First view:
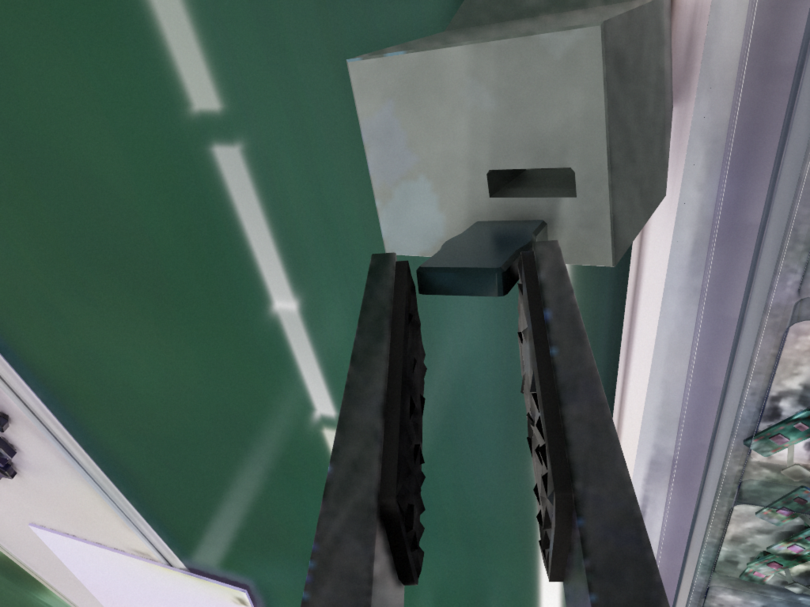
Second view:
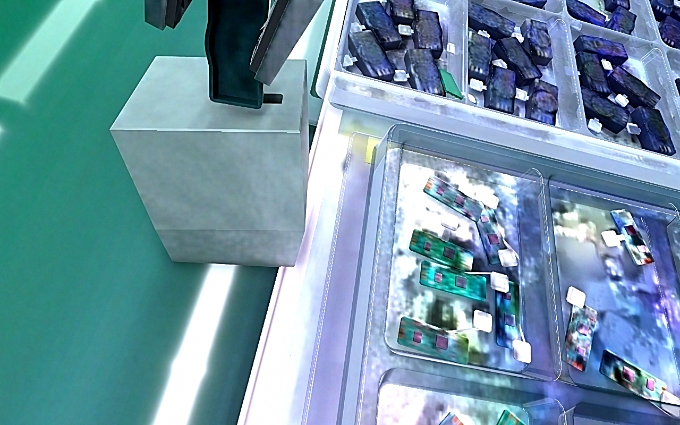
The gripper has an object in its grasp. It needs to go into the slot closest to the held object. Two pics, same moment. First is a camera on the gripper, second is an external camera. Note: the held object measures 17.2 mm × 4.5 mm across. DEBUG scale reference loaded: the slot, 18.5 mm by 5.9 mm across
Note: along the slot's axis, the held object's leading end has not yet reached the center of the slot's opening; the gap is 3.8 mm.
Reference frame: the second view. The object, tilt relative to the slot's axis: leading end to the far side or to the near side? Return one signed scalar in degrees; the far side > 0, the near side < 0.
-4
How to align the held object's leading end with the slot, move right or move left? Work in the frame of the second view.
right
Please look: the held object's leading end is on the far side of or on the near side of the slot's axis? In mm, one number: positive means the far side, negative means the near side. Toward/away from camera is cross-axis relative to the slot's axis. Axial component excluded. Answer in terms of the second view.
-7.7
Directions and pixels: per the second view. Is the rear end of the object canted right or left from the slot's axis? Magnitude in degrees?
10° right
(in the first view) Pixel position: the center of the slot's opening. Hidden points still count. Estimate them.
x=530, y=183
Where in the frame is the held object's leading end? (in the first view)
x=511, y=230
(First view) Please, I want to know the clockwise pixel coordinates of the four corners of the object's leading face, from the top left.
x=474, y=220, x=548, y=218, x=549, y=241, x=476, y=241
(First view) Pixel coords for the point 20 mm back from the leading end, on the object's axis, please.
x=482, y=258
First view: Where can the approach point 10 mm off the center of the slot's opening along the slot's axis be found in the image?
x=509, y=199
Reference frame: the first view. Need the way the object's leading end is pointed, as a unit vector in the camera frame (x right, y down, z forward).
[0.40, -0.34, 0.85]
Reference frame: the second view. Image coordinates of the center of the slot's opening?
x=253, y=98
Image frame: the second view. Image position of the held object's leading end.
x=237, y=102
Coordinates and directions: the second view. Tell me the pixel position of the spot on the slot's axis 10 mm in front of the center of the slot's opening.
x=249, y=68
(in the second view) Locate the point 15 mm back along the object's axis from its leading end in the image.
x=238, y=52
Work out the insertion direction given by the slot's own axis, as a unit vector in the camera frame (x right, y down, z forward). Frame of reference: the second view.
[-0.03, 0.69, 0.73]
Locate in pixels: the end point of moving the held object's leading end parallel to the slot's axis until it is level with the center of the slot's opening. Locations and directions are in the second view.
x=238, y=113
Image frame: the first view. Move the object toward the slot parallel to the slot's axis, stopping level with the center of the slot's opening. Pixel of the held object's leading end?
x=518, y=224
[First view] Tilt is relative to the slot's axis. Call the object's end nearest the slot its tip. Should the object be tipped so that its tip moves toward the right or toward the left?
Its tip should move toward the right.
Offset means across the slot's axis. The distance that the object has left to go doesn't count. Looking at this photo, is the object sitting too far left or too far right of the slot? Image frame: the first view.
It's sitting too far left.
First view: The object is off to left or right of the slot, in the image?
Left
